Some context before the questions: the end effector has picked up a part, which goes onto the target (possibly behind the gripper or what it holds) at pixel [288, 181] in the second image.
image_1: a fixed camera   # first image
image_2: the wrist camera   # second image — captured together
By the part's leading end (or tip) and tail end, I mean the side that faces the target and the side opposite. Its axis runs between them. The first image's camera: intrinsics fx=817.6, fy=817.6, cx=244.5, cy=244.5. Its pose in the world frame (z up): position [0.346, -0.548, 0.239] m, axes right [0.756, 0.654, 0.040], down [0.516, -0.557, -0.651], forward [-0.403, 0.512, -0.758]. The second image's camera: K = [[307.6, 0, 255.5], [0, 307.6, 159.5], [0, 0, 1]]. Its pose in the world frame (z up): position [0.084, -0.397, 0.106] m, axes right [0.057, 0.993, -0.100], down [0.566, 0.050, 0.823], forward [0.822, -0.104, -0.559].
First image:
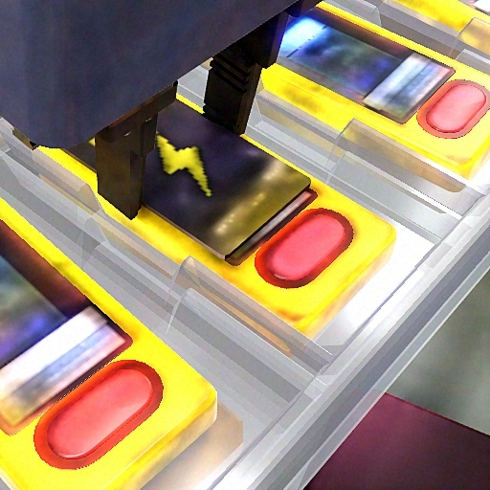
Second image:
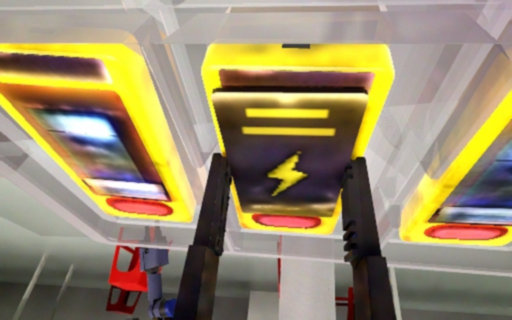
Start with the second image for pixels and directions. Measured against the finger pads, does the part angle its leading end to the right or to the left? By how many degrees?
Hard to tell from this view: somewhere between 36 deg left and 12 deg right. A closer look or another angle would help.
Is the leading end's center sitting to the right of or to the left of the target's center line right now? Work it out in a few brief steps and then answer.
Leading end at (287, 167), target at (288, 181)
Gap along the axis ≈ 1.5 mm
Pushed straight on, it lands at (287, 164)
Its miss has a component of 2.2 px to the left
Scale that way ≈ 2.28 px/mm
Offset = 2.2 / 2.28 = 1.0 mm
So: left
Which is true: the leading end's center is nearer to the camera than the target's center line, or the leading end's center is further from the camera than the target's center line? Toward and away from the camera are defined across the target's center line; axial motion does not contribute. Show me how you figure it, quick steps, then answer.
The second image: leading end at (287, 167), target at (288, 181)
The first image: leading end at (175, 160), target at (206, 180)
Let g be the gap along the axis, d the offset away from the second image's camera, and s the offset to the right in the second image
s ≈ -1.0 mm
In the second image it looks -5.9 mm out along the axis: 0.86 g + 0.51 d = -5.9
In the first image it looks 7.3 mm out along the axis: 0.71 g - 0.48 d + 0.52 s = 7.3
Solving: g = 1.5 mm, d = -14.1 mm
So: nearer
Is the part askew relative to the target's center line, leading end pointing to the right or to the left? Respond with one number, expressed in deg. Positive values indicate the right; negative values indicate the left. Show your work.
Leading end at (287, 167)
10 mm back along its center line: (286, 188)
If it were straight, that would be at (285, 188)
The difference has a component of 0.2 px to the right
At about 2.5 px/mm, that's 0.2 / 2.5 = 0.1 mm
Its tail end leans asin(0.1 / 10) = 1° that way, so its leading end points to the left
So: -1
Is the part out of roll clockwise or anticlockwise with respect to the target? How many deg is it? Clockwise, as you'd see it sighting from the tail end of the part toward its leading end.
1 deg anticlockwise
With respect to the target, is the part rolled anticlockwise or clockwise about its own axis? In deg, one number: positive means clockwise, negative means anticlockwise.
-1
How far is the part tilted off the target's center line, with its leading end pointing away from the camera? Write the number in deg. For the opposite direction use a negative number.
0
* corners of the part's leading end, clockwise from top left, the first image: (41, 136), (134, 77), (313, 184), (224, 261)
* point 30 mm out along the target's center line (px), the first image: (206, 115)
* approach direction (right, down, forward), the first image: [-0.04, 0.65, 0.76]
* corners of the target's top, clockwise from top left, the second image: (196, 65), (400, 69), (332, 236), (240, 230)
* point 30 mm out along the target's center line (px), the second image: (285, 245)
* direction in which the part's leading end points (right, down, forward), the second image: [0.09, -0.83, 0.56]
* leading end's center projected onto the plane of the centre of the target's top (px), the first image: (175, 163)
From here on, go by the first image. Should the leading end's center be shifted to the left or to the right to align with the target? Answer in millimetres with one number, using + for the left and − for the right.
-10.9
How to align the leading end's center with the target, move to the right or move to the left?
right
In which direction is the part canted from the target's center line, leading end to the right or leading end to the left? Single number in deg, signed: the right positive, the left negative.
-1
